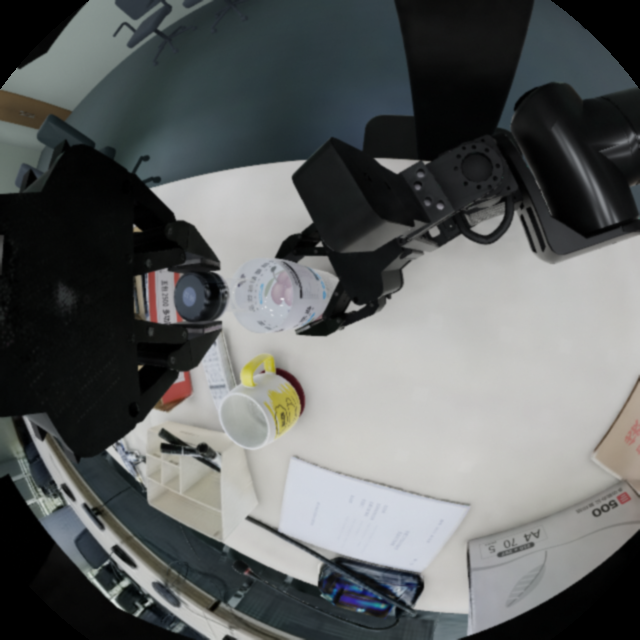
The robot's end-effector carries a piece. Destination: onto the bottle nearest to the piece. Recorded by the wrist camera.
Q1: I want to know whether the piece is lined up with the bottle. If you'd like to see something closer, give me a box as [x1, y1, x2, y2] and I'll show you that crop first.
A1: [160, 240, 270, 350]
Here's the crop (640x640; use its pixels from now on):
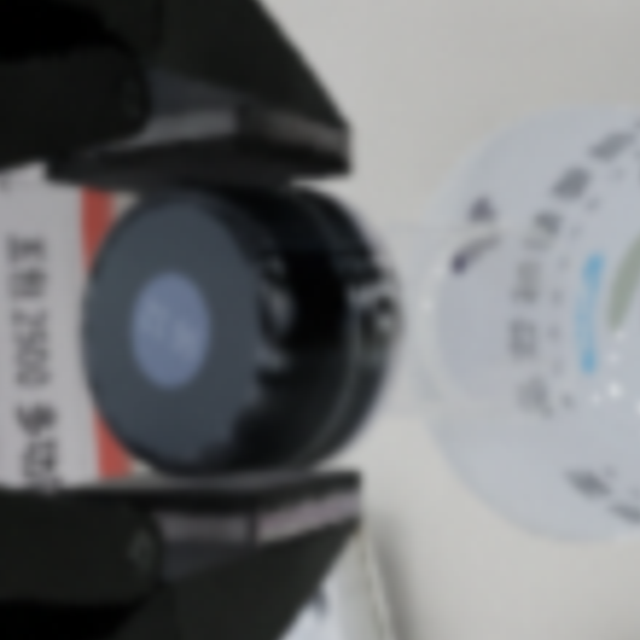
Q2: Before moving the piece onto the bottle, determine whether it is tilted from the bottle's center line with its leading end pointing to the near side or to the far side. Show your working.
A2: Leading end at [294, 327]
20 mm back along its center line: [171, 329]
If it were straight, that would be at [163, 329]
The difference has a component of 7.5 px to the near side
At about 6.37 px/mm, that's 7.5 / 6.37 = 1.2 mm
Its rear end leans asin(1.2 / 20) = 3° that way, so its leading end points to the far side
Final answer: far side
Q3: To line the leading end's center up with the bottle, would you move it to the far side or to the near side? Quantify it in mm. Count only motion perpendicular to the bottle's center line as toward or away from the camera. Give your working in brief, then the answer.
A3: Leading end at [294, 327], bottle at [411, 319]
Gap along the axis ≈ 23.2 mm
Pushed straight on, it lands at [421, 326]
Its miss has a component of 10.5 px to the near side
Scale that way ≈ 6.19 px/mm
Offset = 10.5 / 6.19 = 1.7 mm
Final answer: far side, 1.7 mm
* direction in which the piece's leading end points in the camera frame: [0.29, -0.08, 0.95]
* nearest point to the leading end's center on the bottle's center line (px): [283, 320]
